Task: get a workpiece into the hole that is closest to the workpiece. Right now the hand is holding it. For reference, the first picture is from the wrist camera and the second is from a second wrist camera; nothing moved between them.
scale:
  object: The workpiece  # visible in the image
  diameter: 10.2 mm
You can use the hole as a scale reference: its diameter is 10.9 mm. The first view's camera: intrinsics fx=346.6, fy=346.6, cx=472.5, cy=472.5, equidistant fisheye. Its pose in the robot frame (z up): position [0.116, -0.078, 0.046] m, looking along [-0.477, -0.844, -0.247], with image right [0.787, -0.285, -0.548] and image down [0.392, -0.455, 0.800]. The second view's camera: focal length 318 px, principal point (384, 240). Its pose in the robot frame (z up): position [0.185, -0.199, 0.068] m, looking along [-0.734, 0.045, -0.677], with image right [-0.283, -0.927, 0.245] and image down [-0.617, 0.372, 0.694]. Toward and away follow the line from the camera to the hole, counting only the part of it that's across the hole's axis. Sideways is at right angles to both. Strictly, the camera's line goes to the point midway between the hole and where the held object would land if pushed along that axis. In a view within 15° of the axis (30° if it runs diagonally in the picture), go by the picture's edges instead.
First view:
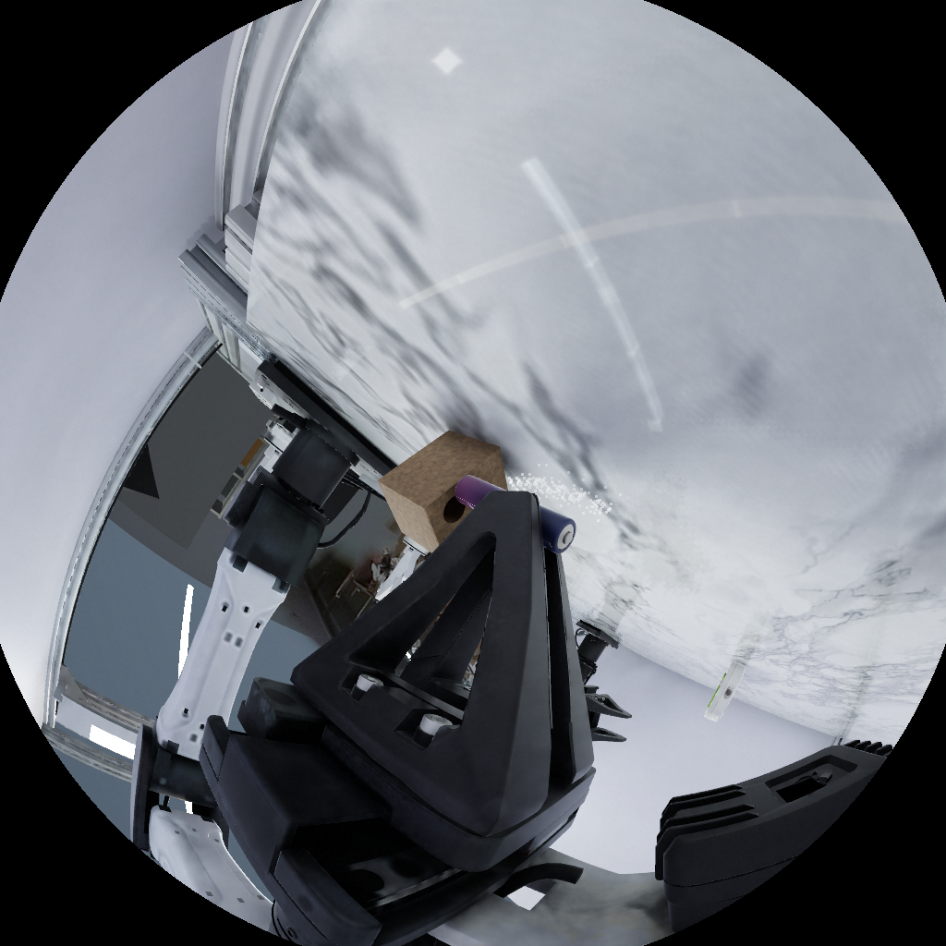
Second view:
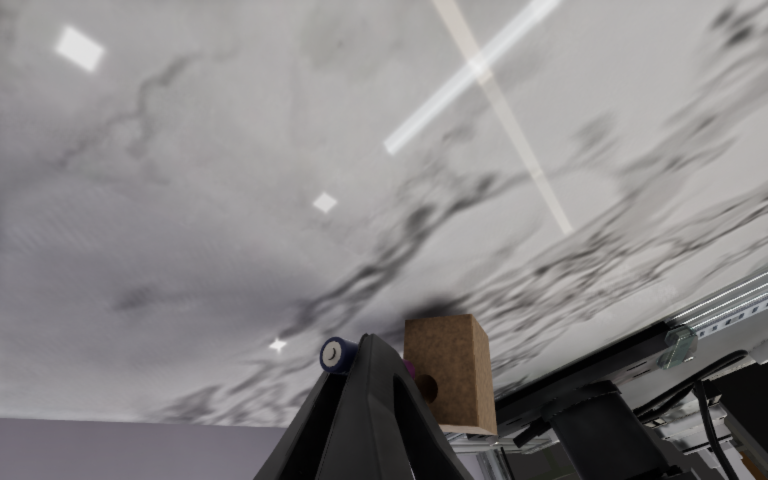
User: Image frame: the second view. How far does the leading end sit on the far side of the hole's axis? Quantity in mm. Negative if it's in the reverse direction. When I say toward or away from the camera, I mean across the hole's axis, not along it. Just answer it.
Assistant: 8.6
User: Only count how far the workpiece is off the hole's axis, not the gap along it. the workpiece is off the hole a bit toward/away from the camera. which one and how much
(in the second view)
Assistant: away, 8.6 mm
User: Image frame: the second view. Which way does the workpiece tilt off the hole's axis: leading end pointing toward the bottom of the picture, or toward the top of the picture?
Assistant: up
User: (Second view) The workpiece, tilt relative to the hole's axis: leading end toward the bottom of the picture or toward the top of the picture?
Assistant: up
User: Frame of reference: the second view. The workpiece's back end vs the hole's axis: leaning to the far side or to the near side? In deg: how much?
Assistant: far side, 3°
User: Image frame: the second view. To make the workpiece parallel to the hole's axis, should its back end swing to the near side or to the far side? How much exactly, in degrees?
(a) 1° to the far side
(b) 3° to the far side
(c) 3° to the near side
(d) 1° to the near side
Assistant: c
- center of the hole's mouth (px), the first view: (454, 509)
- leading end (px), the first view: (465, 488)
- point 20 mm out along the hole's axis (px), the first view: (497, 531)
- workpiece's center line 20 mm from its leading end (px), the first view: (505, 508)
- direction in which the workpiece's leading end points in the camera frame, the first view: [-0.63, -0.27, 0.73]
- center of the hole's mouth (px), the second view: (424, 389)
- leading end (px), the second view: (404, 373)
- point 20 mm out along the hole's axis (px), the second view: (401, 377)
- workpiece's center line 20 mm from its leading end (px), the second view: (375, 365)
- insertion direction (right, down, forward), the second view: [0.46, 0.53, 0.71]
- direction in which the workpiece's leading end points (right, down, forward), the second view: [0.54, 0.44, 0.72]
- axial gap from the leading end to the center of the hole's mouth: 2.7 mm
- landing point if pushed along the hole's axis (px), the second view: (407, 375)
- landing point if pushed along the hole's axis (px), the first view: (460, 486)
